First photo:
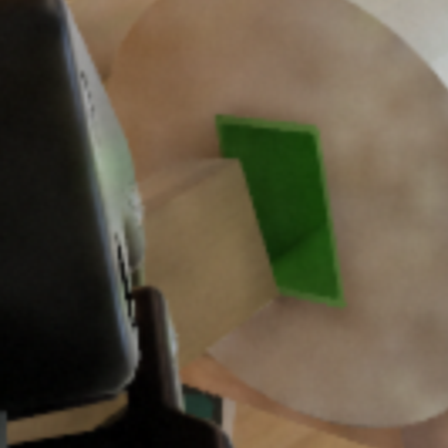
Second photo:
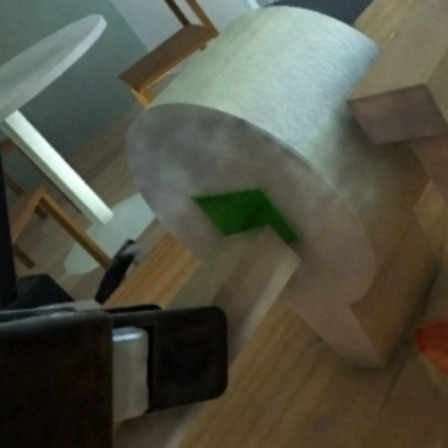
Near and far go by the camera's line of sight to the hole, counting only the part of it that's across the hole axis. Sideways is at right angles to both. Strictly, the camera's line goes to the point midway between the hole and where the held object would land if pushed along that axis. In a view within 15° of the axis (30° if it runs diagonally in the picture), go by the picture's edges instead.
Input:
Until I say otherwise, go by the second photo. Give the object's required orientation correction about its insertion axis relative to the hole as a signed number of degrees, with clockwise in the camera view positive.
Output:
8.4°
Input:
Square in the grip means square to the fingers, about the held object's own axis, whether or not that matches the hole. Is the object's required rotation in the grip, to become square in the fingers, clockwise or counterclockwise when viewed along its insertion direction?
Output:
Clockwise
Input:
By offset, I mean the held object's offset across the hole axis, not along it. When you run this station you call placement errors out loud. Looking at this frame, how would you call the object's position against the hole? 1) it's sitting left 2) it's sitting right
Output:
2
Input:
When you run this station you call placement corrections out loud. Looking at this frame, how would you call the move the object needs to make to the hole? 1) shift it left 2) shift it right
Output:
1
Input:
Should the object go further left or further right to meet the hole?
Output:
left
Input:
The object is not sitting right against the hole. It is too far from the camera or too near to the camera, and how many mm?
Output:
Too far from the camera, by 2 mm.
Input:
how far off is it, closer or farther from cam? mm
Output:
farther, 2 mm
